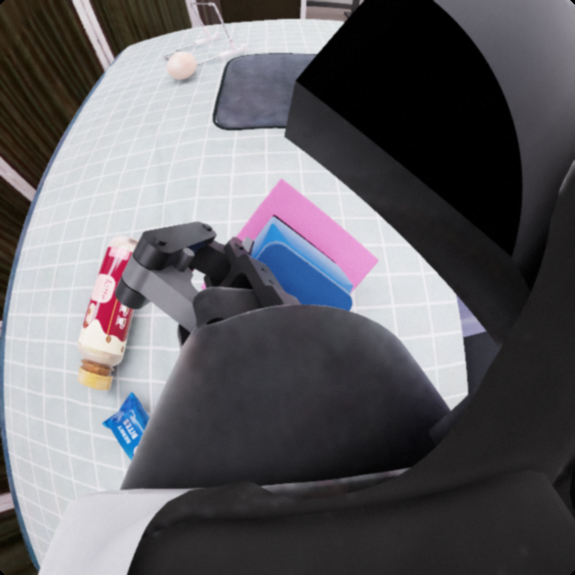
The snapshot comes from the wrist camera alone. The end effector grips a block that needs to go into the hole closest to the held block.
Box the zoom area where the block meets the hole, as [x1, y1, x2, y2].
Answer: [200, 160, 410, 370]
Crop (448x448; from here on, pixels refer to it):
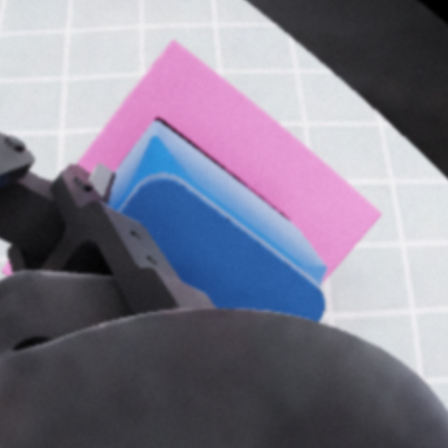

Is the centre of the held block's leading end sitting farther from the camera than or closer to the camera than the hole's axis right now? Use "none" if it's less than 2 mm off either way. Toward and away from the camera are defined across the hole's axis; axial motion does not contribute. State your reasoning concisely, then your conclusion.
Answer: Leading end at (173, 246), hole at (173, 236)
Gap along the axis ≈ 23.1 mm
Pushed straight in, it lands at (170, 227)
Its miss has a component of 10.1 px closer to the camera
Scale that way ≈ 2.53 px/mm
Offset = 10.1 / 2.53 = 4.0 mm
Answer: closer

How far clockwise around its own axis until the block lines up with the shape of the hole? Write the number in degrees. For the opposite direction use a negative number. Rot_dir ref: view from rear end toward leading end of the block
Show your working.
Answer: Across its leading end, its midline runs from (98, 193) to (243, 296)
Matched to the hole, that would run from (99, 192) to (242, 296)
So it's rolled about 1° counterclockwise
Answer: 1

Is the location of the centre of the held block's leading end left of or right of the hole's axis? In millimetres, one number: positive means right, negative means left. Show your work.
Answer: Leading end at (173, 246), hole at (173, 236)
Gap along the axis ≈ 23.1 mm
Pushed straight in, it lands at (170, 227)
Its miss has a component of 1.2 px left
Scale that way ≈ 2.66 px/mm
Offset = 1.2 / 2.66 = 0.5 mm
Answer: -0.5

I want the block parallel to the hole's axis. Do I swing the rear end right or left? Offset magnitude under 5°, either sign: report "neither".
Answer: neither

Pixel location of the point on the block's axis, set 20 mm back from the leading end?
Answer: (175, 266)

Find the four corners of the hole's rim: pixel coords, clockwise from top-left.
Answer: (157, 115), (293, 221), (187, 344), (53, 253)

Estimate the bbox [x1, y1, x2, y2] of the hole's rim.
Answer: [53, 115, 293, 344]

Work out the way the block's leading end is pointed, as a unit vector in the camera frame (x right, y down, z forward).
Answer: [-0.04, -0.36, 0.93]

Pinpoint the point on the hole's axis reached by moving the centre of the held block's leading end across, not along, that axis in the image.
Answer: (176, 257)
